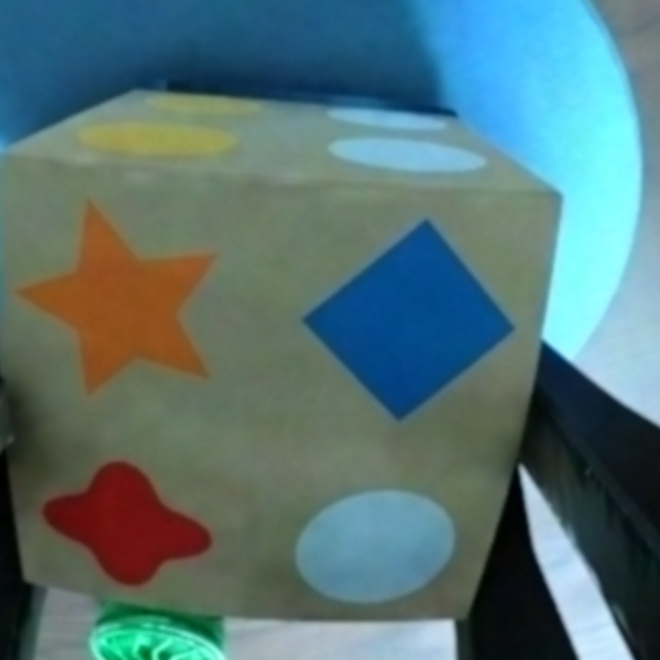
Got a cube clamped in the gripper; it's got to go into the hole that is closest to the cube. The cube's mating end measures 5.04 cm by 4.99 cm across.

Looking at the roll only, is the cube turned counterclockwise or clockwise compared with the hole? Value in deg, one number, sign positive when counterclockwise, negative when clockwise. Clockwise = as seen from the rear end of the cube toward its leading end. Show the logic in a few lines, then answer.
Across its leading end, its midline runs from [124, 242] to [434, 270]
Matched to the hole, that would run from [125, 238] to [433, 274]
So it's rolled about 1° counterclockwise
So: 1
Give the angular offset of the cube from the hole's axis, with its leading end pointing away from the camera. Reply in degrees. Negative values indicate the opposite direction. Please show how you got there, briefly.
If it were straight, the cube would be seen about 32° from end-on
It's seen about 20° from end-on
Its rear end leans 32 - 20 = 12° closer to the camera, so its leading end points farther from the camera
So: 12
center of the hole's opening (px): [281, 239]
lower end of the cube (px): [279, 258]
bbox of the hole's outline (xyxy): [128, 72, 463, 370]
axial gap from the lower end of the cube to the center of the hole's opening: 7.1 mm
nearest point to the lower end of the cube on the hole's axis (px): [279, 262]
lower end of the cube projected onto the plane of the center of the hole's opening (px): [281, 236]
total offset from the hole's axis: 0.6 mm
